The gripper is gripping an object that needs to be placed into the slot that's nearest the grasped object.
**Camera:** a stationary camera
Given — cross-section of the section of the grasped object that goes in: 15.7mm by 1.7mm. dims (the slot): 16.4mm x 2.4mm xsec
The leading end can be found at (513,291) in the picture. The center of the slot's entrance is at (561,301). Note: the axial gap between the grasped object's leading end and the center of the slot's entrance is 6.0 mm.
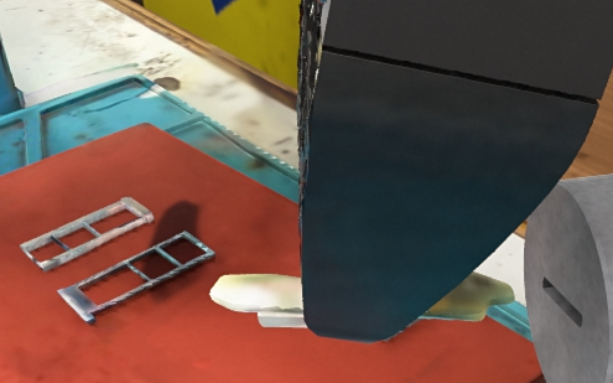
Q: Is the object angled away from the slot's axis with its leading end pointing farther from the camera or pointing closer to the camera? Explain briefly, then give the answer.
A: Leading end at (513,291)
30 mm back along its center line: (318,298)
If it were straight, that would be at (318,317)
The difference has a component of 1.2 px closer to the camera
At about 0.6 px/mm, that's 1.2 / 0.6 = 2.0 mm
Its rear end leans asin(2.0 / 30) = 4° that way, so its leading end points farther from the camera
=> Farther

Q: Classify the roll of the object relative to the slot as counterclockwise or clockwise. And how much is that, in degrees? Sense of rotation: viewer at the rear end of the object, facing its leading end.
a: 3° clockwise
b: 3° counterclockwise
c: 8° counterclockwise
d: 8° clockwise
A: d

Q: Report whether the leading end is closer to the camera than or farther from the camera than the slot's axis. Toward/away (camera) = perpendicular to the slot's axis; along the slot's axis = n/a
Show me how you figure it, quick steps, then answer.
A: Leading end at (513,291), slot at (561,301)
Gap along the axis ≈ 6.0 mm
Pushed straight in, it lands at (551,286)
Its miss has a component of 8.2 px farther from the camera
Scale that way ≈ 2.23 px/mm
Offset = 8.2 / 2.23 = 3.7 mm
=> Farther

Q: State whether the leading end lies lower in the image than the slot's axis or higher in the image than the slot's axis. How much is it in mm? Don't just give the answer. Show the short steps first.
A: Leading end at (513,291), slot at (561,301)
Gap along the axis ≈ 6.0 mm
Pushed straight in, it lands at (551,286)
Its miss has a component of 15.9 px up in the image
Scale that way ≈ 6.65 px/mm
Offset = 15.9 / 6.65 = 2.4 mm
=> 2.4 mm higher

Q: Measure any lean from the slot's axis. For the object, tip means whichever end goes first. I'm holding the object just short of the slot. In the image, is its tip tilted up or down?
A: Down

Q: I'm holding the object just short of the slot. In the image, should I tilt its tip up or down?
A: Up
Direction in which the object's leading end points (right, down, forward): [0.98, -0.04, 0.19]
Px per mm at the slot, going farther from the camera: 2.3
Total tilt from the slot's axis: 7°
